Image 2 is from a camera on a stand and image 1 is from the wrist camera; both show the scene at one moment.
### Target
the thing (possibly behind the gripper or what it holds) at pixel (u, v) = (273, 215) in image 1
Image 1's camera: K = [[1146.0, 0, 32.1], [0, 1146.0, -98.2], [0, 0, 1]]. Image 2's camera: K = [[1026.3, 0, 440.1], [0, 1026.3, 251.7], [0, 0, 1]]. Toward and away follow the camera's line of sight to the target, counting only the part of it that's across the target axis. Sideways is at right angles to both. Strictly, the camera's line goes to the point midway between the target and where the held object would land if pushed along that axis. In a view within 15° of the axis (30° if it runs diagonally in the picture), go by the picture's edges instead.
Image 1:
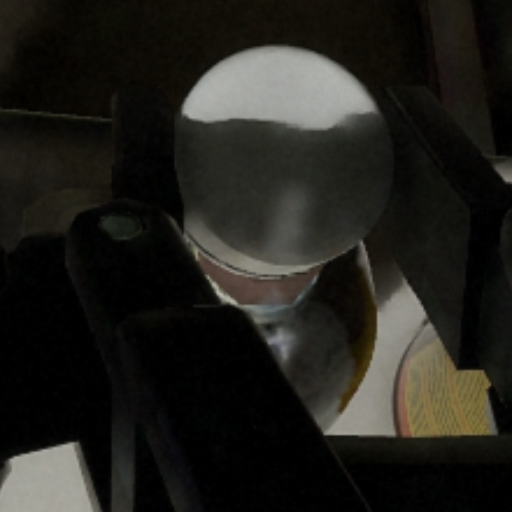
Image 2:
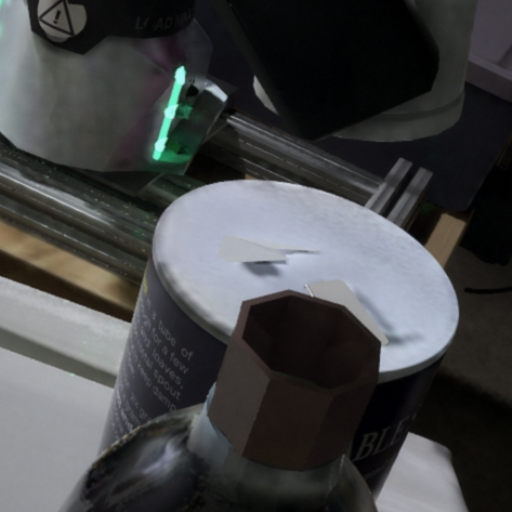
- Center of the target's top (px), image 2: x=310, y=339
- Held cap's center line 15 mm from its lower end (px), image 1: x=280, y=156
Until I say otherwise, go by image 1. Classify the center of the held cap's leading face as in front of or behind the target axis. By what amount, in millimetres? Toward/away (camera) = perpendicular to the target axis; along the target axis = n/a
9 mm in front
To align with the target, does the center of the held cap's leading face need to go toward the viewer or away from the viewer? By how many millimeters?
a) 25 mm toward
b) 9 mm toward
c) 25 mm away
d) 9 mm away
d
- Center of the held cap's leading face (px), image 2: x=358, y=96
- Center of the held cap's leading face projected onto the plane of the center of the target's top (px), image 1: x=227, y=244
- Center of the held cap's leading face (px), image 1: x=262, y=171
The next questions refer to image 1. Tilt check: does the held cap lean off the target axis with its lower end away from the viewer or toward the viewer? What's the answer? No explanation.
Away
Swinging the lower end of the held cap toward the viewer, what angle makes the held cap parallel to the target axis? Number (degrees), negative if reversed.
+10
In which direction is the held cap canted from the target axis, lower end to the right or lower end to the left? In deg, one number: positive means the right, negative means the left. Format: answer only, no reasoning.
-6
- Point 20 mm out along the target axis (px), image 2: x=348, y=239
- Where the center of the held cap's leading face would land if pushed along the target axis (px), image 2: x=286, y=298
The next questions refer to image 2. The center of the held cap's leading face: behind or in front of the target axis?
Behind
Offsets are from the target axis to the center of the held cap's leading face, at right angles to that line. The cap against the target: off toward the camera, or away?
away
